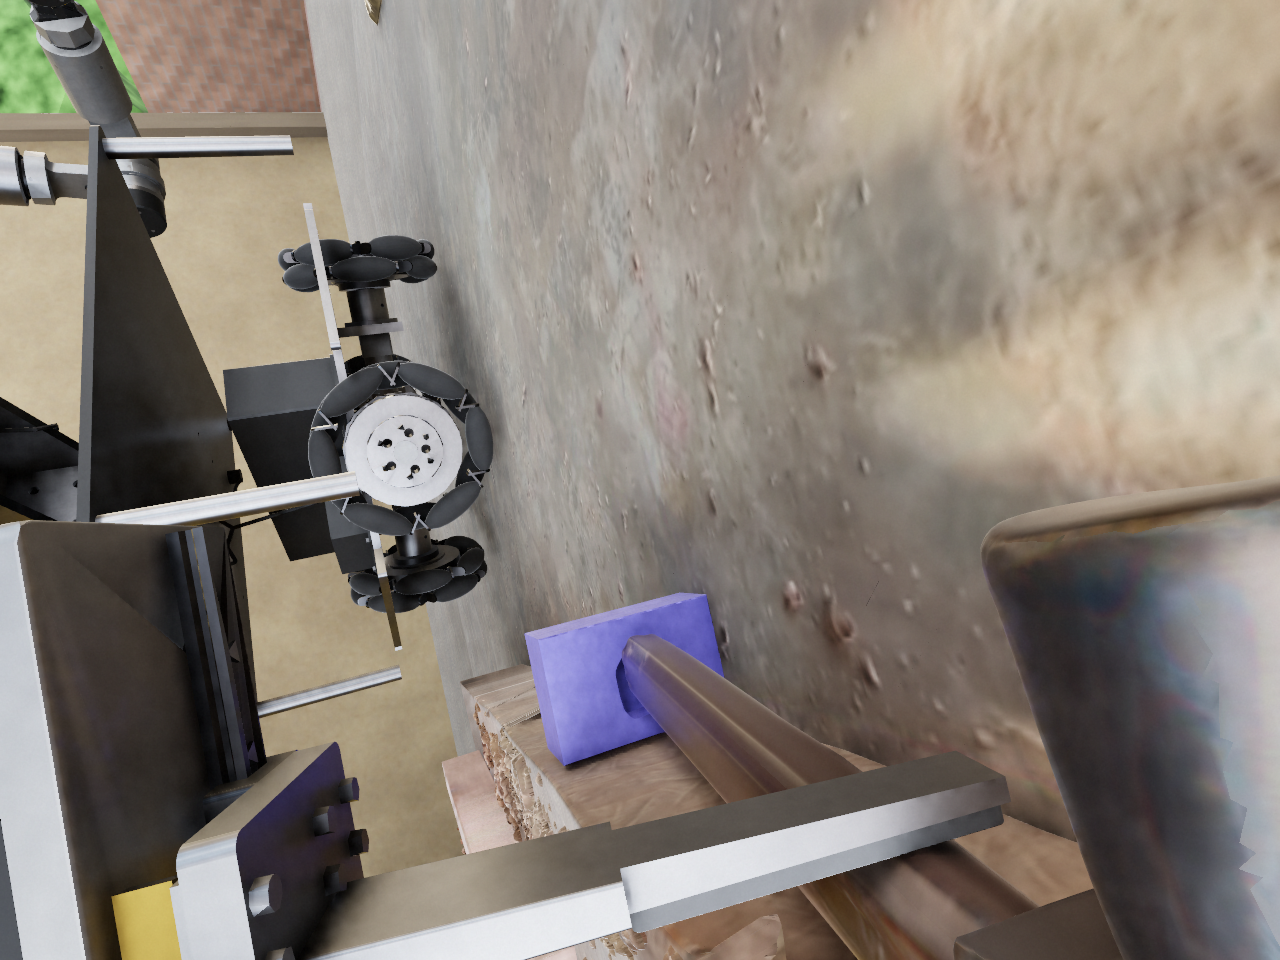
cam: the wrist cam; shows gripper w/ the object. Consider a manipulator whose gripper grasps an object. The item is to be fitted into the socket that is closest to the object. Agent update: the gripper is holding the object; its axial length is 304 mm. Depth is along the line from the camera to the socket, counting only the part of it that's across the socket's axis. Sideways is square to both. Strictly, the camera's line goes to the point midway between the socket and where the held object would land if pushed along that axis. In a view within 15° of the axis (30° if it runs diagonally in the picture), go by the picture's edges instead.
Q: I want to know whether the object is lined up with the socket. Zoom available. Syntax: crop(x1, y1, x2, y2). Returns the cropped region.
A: crop(570, 590, 800, 820)
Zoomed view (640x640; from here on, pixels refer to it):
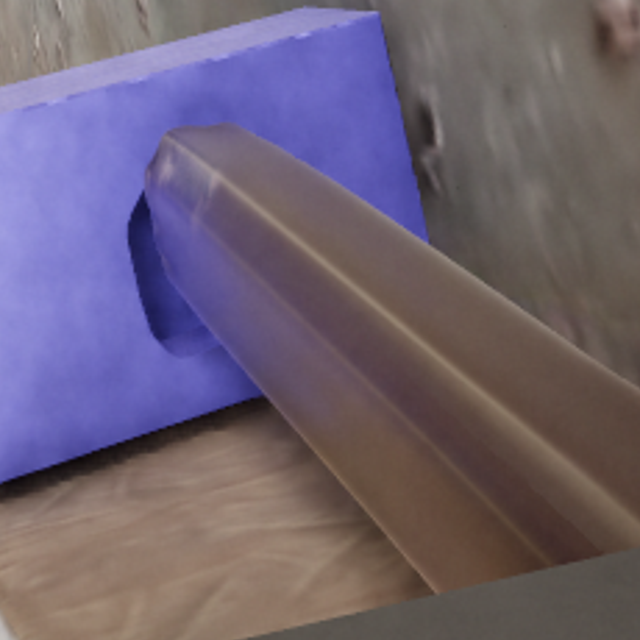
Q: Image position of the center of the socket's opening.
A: (197, 258)
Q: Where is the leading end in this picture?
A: (210, 205)
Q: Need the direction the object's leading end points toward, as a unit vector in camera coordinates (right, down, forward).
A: [-0.17, 0.09, 0.98]
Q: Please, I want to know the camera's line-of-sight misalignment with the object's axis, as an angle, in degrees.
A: 14
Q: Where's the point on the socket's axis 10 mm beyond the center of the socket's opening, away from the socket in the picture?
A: (217, 267)
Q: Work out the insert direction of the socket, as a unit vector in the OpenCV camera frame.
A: [-0.33, 0.12, 0.94]
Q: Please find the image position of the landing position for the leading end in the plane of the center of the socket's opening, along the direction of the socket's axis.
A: (206, 204)
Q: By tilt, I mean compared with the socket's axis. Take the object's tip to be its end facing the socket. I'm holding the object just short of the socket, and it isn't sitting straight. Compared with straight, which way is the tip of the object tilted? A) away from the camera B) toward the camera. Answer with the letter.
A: A
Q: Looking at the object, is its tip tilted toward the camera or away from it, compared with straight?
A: away
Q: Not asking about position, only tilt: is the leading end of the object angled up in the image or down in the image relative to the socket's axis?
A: Up
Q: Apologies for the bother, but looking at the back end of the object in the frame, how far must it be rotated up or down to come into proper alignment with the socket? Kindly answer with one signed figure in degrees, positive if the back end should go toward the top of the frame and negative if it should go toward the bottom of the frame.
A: +5°
